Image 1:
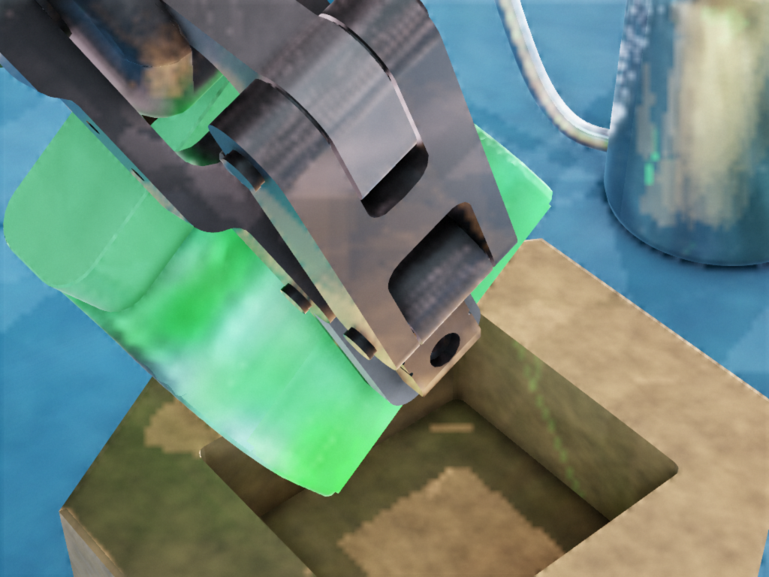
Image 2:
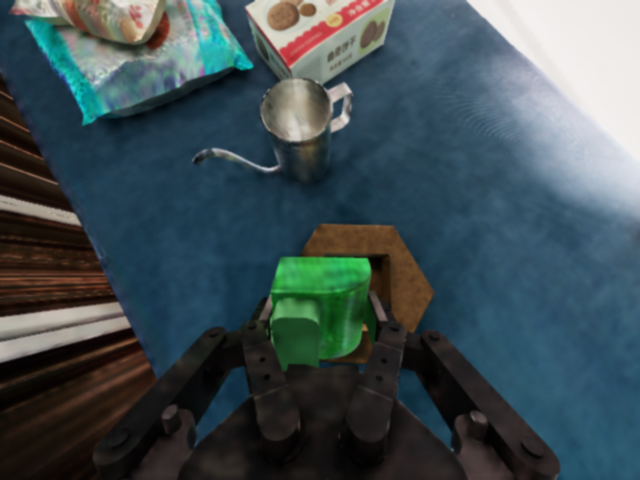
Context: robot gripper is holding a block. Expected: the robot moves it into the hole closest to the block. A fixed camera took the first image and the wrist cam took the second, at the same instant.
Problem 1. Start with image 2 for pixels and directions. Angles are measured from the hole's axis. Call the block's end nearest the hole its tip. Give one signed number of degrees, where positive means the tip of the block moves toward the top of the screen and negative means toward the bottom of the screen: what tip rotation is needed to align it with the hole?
-39
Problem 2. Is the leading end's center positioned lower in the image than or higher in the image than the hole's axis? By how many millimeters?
Higher, 0.6 mm
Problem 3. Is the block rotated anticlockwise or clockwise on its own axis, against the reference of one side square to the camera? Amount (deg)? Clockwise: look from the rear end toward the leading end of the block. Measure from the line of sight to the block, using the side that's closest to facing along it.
Clockwise, 1 deg
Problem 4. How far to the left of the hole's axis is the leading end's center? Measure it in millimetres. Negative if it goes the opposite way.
+29.9
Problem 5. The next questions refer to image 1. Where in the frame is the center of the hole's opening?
(437, 460)
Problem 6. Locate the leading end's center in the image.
(336, 261)
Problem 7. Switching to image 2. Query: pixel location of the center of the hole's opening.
(356, 290)
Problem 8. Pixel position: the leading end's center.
(323, 292)
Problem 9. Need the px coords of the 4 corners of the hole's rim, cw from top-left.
(322, 252), (389, 254), (391, 331), (320, 329)
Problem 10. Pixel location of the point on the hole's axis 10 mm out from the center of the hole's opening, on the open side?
(357, 291)
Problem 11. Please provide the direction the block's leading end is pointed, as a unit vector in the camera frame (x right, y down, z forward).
[0.02, -0.50, 0.87]
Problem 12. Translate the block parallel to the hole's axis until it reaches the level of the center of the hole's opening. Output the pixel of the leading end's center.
(323, 289)
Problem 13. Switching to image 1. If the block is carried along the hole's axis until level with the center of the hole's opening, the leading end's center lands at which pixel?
(339, 375)
